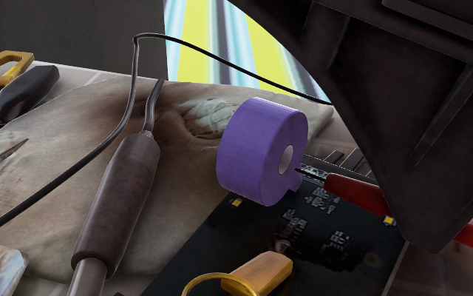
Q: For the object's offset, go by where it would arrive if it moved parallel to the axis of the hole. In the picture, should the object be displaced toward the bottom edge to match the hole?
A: No
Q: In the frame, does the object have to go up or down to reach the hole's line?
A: It has to go up in the frame.
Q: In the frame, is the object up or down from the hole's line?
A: It's down from the line in the frame.
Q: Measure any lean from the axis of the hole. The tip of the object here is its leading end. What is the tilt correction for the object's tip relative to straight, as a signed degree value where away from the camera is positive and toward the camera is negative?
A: +9°
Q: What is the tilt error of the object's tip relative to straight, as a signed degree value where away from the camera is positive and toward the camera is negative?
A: -9°
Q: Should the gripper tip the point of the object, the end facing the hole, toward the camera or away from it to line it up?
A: Away from it
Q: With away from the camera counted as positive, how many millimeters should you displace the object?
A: -5.3 mm
